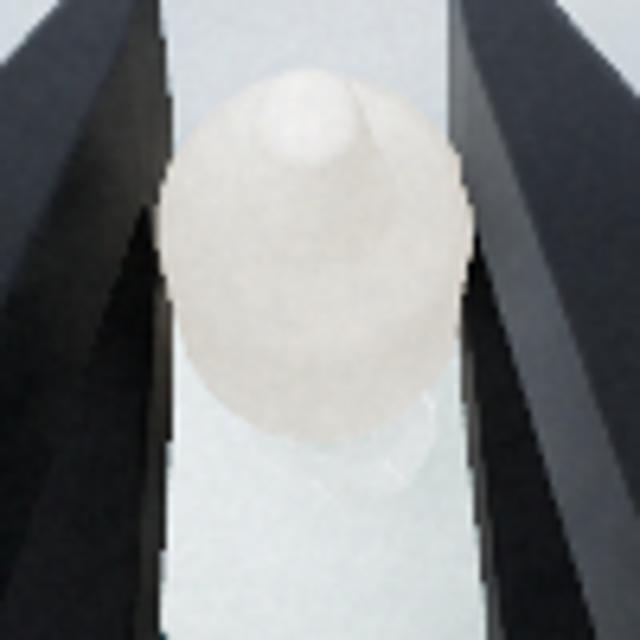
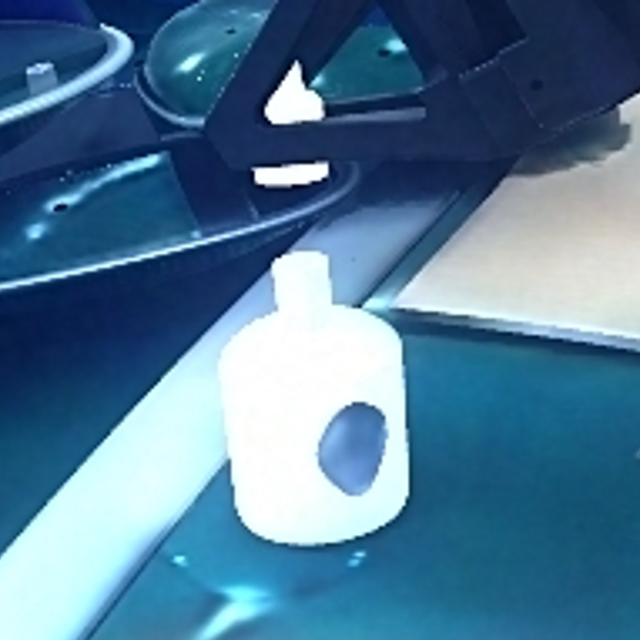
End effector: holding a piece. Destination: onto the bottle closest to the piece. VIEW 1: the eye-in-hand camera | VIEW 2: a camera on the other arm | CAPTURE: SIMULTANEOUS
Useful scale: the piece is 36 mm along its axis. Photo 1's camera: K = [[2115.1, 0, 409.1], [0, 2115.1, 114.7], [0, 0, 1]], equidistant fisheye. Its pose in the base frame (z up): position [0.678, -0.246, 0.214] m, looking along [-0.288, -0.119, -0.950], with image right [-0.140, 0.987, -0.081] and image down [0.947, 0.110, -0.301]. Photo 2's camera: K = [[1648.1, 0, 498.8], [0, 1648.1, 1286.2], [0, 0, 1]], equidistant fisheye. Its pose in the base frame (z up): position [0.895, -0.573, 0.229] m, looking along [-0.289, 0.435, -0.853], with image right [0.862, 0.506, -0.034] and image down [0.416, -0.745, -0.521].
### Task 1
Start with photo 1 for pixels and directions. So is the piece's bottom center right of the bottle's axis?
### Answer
yes
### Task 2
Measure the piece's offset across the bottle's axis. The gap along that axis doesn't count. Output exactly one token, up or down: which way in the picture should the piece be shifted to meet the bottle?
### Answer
down
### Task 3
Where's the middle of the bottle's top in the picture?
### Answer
(327,383)
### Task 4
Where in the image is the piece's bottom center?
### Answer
(319,301)
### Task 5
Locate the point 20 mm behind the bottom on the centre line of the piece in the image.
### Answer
(304,206)
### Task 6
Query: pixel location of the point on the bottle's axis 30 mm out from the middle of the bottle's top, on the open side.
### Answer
(264,288)
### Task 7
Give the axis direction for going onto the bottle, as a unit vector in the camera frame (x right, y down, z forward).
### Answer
[0.08, 0.30, 0.95]
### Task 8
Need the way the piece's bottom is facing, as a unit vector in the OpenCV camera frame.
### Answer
[0.00, 0.32, 0.95]
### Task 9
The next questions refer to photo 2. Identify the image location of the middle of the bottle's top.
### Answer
(299,261)
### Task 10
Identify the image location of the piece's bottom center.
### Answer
(291,175)
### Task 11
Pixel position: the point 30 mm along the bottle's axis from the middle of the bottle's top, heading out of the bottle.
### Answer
(286,150)
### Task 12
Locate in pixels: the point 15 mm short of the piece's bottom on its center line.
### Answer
(286,117)
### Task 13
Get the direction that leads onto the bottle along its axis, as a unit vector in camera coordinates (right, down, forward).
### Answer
[0.03, 0.52, 0.85]
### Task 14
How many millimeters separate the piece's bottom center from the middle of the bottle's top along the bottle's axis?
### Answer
22.4 mm
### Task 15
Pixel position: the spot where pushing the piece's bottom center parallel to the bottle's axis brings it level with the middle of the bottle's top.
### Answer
(300,257)
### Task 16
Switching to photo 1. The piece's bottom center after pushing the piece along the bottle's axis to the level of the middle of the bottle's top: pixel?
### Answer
(358,370)
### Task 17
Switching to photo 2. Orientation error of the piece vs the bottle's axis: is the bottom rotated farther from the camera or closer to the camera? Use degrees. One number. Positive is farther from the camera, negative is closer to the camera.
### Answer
-5
